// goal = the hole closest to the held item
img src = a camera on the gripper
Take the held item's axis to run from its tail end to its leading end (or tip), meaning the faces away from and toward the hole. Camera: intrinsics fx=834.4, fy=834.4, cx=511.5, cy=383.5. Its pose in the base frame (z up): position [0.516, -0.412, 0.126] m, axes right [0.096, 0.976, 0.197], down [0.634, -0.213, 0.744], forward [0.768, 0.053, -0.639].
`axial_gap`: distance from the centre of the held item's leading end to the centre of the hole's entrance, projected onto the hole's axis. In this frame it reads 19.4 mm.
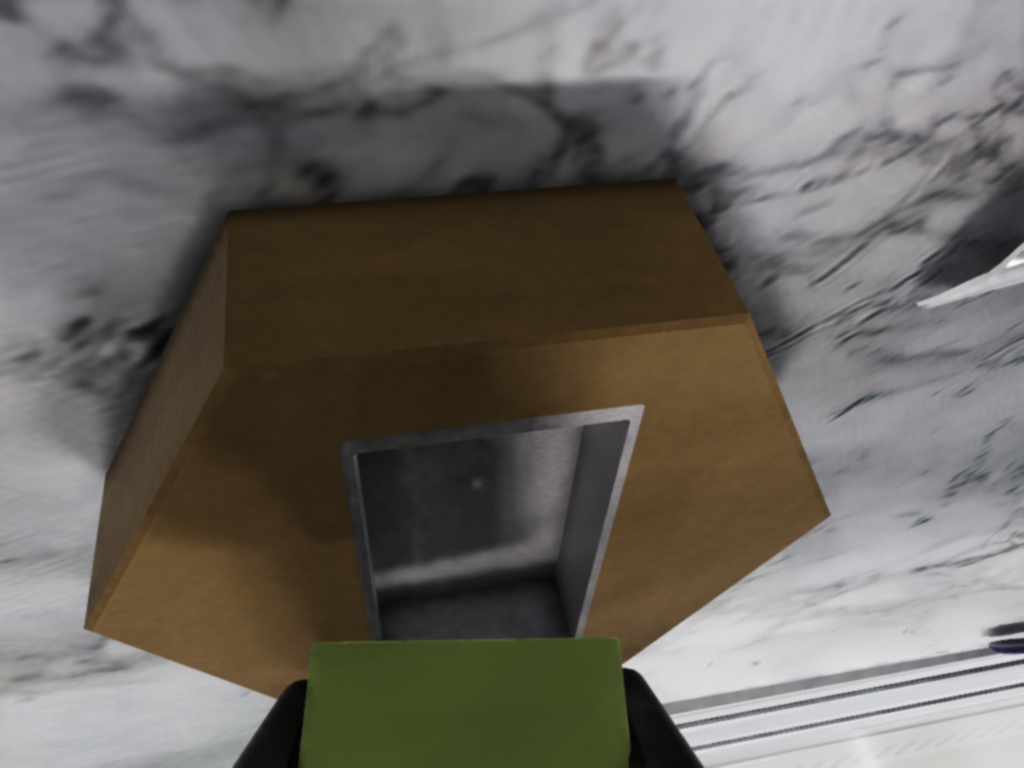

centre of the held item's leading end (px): (468, 719)
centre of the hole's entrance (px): (486, 571)
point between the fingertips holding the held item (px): (466, 714)
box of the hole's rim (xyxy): [352, 419, 631, 677]
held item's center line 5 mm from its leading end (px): (468, 759)
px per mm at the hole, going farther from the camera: 3.3
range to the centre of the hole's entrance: 12.5 cm
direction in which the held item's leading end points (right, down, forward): [-0.03, -0.81, 0.59]
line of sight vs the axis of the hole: 62°
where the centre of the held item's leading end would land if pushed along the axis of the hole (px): (447, 588)
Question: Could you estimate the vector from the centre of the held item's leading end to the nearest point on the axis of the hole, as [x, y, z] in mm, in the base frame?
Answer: [-2.6, 6.3, 0.0]
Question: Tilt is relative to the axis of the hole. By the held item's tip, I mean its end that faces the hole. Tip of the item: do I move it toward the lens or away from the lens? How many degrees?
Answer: Away from the lens, 4°
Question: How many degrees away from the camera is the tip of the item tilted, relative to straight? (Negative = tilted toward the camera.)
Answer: -4°
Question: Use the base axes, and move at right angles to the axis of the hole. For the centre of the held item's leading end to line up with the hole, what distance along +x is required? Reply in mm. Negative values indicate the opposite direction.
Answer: -3
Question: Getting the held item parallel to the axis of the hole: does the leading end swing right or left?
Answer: left
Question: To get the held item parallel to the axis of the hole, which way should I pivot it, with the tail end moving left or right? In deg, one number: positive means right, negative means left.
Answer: 10
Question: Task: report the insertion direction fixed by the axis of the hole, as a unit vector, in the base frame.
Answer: [0.00, 0.00, -1.00]
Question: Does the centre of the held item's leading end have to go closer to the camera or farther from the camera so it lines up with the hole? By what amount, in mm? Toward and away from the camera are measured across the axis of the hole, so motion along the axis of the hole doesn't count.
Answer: closer, 3 mm
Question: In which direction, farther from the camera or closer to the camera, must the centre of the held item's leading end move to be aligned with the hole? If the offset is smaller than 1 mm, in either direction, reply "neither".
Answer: closer
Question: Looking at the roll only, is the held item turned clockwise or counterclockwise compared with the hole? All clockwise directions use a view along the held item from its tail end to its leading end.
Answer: counterclockwise
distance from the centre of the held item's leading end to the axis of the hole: 7 mm
